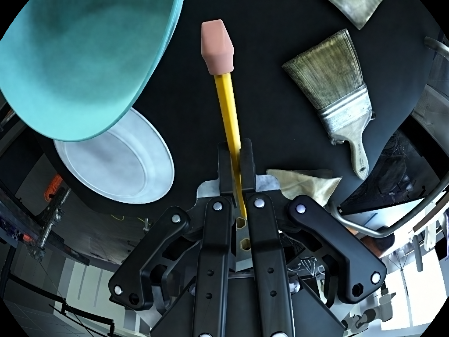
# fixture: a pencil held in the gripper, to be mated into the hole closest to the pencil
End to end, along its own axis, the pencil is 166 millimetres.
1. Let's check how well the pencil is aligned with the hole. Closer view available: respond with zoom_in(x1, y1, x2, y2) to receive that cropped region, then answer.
zoom_in(180, 160, 280, 260)
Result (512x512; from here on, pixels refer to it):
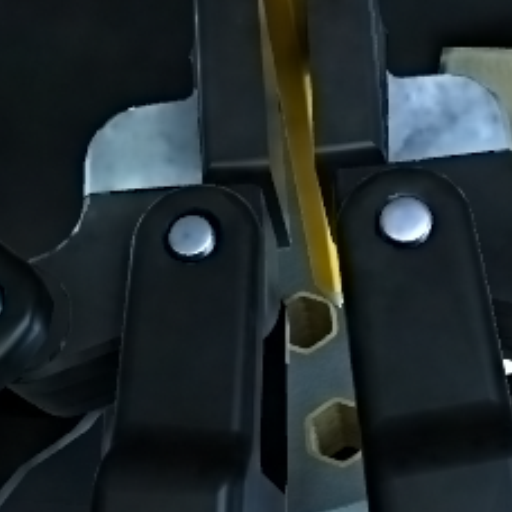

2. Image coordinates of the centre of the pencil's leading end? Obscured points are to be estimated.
[337, 306]

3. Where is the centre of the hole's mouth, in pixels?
[304, 322]

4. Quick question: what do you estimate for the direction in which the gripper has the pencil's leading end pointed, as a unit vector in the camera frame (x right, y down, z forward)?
[0.16, 0.66, 0.73]

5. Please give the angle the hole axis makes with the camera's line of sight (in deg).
27°

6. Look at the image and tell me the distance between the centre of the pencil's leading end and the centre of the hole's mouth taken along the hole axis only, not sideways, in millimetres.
9 mm

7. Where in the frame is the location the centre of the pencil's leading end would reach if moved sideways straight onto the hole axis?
[299, 302]

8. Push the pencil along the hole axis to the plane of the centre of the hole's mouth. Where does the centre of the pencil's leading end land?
[341, 326]

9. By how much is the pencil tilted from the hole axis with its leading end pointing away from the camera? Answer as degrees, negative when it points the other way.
3

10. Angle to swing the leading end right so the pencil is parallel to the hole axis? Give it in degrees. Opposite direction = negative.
1

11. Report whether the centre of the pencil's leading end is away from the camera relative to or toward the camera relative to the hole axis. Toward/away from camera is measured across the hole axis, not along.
Toward

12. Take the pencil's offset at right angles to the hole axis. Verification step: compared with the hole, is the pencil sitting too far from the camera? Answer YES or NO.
NO

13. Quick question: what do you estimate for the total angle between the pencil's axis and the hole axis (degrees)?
3°

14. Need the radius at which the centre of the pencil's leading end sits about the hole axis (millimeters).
8 mm
